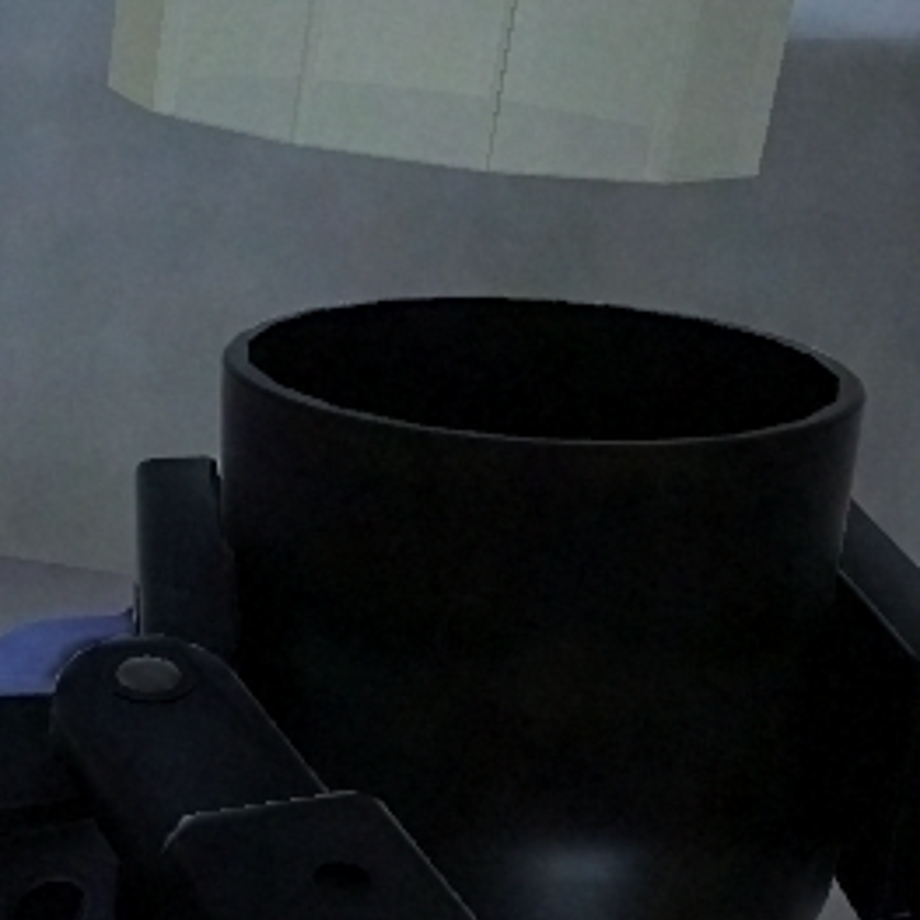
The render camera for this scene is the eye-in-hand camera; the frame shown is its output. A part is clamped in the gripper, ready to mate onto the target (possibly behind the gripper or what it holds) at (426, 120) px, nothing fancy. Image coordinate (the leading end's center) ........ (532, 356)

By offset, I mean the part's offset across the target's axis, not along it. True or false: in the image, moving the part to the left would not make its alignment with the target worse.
True
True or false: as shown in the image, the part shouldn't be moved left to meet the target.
False
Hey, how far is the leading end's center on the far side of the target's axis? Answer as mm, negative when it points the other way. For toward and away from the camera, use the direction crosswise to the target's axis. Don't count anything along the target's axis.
18
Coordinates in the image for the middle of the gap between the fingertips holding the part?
(467, 546)
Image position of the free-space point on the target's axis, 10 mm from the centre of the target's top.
(402, 269)
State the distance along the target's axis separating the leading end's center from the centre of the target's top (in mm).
19 mm
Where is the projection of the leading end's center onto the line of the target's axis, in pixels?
(383, 392)
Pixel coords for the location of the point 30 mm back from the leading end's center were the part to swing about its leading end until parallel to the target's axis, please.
(467, 716)
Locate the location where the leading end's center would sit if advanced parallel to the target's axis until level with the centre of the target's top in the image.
(577, 111)
